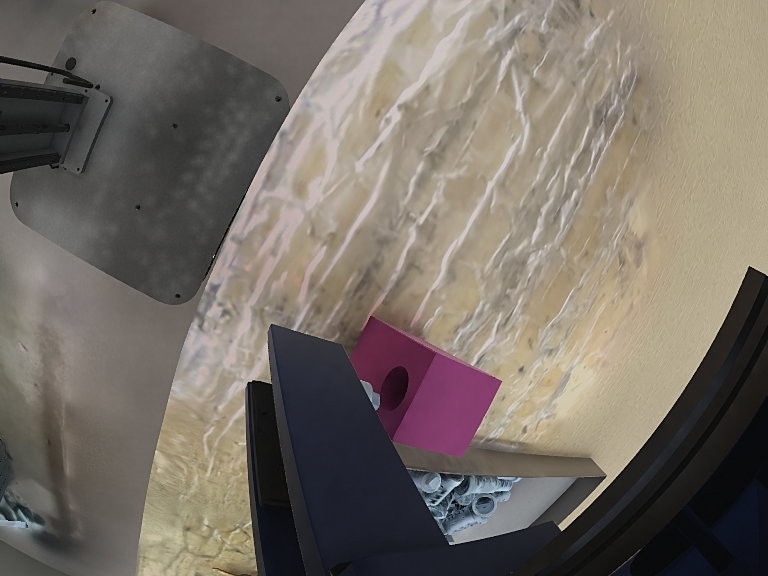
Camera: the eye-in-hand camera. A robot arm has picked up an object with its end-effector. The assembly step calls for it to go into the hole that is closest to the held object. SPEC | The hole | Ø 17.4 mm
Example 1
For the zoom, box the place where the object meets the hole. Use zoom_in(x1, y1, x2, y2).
zoom_in(320, 350, 450, 480)
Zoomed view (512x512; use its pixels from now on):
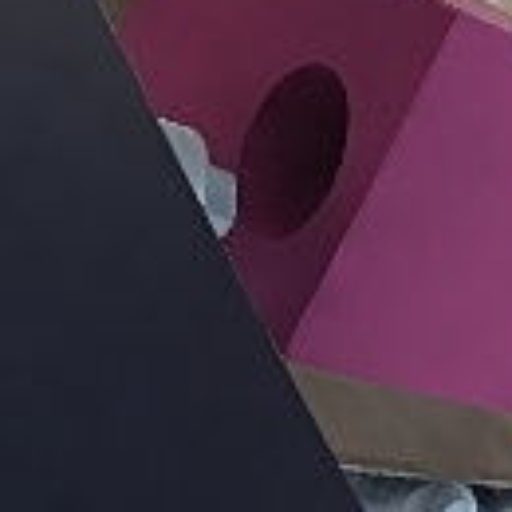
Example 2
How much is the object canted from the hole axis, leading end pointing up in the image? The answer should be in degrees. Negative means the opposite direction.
2
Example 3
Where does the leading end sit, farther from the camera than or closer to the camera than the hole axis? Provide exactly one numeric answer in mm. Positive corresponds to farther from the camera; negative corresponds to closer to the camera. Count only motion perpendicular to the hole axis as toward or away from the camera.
2
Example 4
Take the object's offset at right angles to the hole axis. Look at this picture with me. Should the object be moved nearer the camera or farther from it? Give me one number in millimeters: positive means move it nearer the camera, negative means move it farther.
+2 mm
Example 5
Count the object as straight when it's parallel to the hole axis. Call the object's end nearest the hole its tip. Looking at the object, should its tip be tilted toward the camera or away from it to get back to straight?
away
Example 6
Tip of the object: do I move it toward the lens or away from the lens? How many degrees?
Away from the lens, 8°
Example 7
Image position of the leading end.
[218, 216]
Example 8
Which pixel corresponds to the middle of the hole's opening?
[289, 151]
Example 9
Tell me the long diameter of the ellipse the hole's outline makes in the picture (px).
187
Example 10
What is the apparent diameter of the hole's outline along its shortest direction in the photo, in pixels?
99
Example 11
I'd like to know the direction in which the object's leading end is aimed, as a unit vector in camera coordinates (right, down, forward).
[0.88, 0.38, 0.28]
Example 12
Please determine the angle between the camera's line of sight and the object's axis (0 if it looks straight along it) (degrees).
68
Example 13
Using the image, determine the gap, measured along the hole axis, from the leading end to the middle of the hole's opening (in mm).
4
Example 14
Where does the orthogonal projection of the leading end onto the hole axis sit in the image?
[254, 139]
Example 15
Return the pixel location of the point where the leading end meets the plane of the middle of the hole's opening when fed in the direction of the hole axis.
[253, 228]
